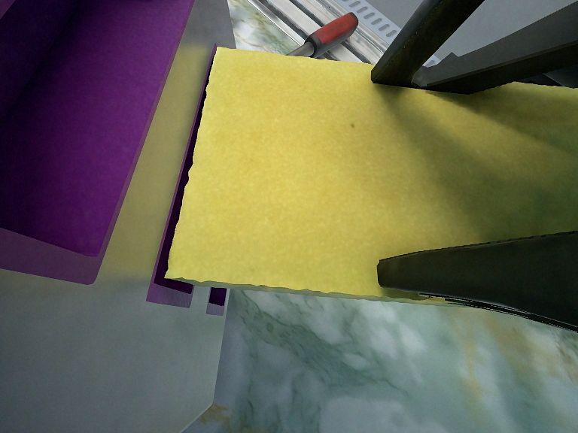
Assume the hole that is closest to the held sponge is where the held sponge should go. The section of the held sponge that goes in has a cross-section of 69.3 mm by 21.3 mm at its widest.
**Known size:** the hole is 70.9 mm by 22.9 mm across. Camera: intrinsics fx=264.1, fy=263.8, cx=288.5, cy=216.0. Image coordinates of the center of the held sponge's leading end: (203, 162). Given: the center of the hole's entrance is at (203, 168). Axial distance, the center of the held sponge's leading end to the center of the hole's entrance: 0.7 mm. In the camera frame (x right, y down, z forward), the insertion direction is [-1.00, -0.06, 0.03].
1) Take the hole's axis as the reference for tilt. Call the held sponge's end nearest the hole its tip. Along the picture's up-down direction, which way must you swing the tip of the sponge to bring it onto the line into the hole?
Downward

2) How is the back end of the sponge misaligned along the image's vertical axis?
Tilted down

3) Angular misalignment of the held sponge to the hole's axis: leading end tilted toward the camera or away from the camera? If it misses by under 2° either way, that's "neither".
Toward

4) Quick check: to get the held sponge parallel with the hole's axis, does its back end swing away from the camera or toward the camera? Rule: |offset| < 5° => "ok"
ok

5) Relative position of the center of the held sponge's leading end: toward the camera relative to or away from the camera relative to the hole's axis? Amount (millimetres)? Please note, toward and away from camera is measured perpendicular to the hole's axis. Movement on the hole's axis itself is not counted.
Toward, 1 mm

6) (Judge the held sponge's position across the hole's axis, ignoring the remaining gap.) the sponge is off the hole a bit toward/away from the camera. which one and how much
toward, 1 mm

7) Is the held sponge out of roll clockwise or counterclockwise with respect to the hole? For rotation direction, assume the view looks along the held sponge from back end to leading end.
Counterclockwise

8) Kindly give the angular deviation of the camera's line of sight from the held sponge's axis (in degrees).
73°

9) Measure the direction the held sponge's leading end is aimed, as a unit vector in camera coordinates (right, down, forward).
[-1.00, -0.09, -0.03]

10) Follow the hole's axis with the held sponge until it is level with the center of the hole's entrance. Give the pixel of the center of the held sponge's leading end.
(201, 162)

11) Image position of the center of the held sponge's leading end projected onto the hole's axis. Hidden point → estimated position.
(205, 168)

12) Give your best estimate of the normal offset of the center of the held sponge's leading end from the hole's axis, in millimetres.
2 mm
